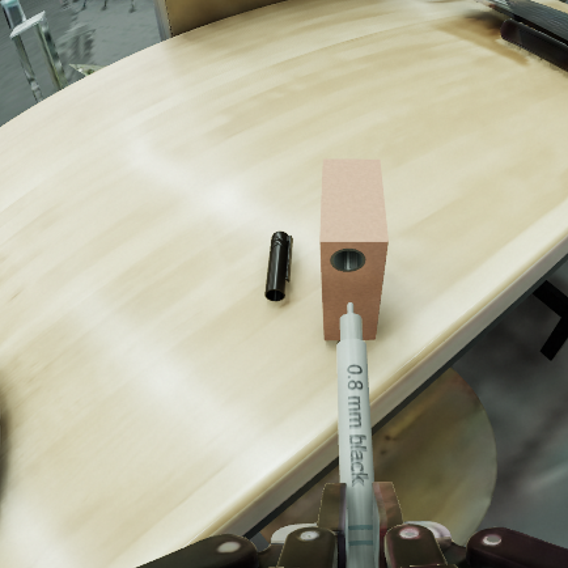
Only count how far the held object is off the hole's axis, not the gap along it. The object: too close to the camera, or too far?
Too far
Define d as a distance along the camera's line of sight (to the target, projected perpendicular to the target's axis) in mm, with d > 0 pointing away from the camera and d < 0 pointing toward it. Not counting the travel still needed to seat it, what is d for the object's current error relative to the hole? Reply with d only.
2.0
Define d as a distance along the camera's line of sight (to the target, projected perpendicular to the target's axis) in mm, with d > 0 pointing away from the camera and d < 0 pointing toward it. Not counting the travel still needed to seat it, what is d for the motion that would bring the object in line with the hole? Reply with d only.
-2.0
